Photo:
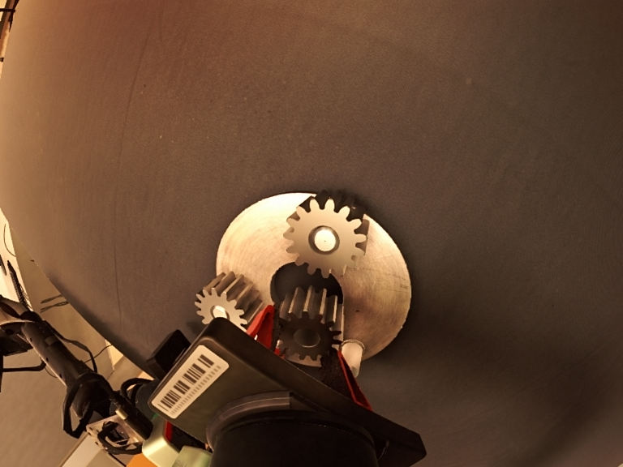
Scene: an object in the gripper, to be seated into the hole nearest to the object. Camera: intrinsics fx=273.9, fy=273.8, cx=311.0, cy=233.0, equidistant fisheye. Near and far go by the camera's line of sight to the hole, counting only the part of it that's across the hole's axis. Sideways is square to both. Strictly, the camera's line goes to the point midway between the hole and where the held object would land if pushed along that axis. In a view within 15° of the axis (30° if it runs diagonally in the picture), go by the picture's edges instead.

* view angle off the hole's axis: 36°
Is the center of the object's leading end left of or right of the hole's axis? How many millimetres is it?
right, 8.6 mm
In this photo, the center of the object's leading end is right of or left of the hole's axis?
right
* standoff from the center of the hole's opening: 4.9 mm
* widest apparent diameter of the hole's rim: 76 px
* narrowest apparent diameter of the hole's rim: 60 px
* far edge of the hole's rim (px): (293, 321)
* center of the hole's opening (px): (305, 295)
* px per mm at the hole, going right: 1.5
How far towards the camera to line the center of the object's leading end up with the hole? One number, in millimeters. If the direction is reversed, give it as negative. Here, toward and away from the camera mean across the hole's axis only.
+6.0
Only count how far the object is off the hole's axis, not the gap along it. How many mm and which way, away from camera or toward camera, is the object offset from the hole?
6.0 mm away from the camera.
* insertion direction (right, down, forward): [0.25, -0.33, 0.91]
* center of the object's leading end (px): (312, 311)
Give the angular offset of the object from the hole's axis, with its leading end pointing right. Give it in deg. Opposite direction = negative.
-7
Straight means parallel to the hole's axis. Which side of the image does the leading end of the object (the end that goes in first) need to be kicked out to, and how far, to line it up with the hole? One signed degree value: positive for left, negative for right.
-7°
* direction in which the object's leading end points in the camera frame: [0.13, -0.38, 0.92]
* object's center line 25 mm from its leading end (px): (306, 337)
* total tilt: 7°
